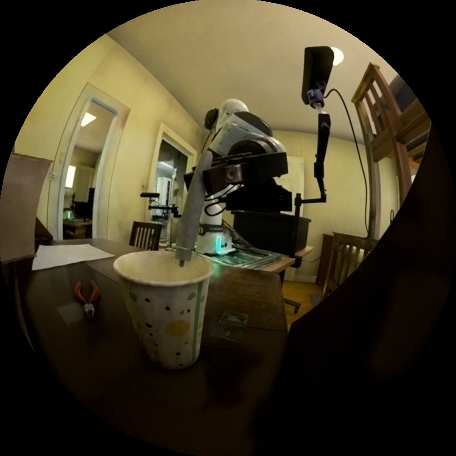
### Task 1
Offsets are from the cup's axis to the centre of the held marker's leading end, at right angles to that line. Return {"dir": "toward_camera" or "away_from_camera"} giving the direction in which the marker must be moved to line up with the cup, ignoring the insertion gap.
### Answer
{"dir": "away_from_camera"}
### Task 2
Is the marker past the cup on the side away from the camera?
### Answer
No
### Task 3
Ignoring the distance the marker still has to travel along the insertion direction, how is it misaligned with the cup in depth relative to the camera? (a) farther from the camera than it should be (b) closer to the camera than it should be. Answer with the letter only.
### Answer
b
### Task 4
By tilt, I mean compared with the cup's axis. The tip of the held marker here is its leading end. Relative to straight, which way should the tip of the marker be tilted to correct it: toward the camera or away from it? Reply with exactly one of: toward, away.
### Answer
away
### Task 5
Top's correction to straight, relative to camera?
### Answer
11° toward the camera.
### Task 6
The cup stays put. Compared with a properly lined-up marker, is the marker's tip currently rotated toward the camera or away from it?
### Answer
The tip is rotated 11° toward the camera.
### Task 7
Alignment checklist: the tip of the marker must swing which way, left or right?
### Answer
right
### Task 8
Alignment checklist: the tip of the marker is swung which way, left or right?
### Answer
left
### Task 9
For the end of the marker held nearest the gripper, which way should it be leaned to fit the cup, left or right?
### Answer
left
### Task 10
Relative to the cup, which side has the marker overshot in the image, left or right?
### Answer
Right
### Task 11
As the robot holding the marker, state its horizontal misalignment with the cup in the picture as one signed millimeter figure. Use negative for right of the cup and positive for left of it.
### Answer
-14.6 mm
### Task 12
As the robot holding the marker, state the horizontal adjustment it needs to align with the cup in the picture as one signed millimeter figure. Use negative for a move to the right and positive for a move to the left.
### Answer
+14.6 mm
